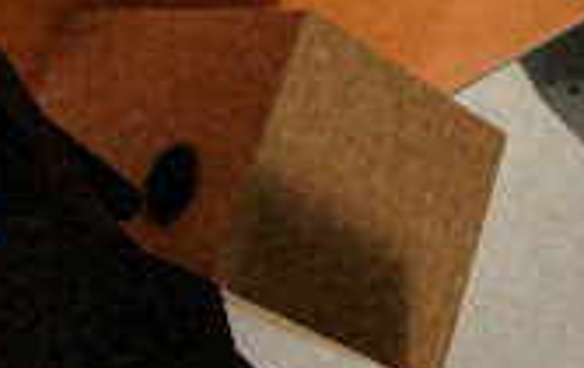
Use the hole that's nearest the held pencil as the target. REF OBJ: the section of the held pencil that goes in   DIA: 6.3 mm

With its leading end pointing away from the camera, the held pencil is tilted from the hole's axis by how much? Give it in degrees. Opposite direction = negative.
-11
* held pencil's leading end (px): [135, 210]
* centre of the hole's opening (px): [170, 184]
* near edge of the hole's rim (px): [191, 194]
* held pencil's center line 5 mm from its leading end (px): [109, 191]
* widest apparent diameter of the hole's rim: 80 px
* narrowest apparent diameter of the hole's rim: 45 px
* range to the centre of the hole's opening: 17.3 cm
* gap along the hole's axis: 4.8 mm
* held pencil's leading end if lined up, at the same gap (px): [146, 171]
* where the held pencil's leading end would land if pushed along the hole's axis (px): [159, 222]
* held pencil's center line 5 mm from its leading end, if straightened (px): [109, 197]
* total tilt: 15°
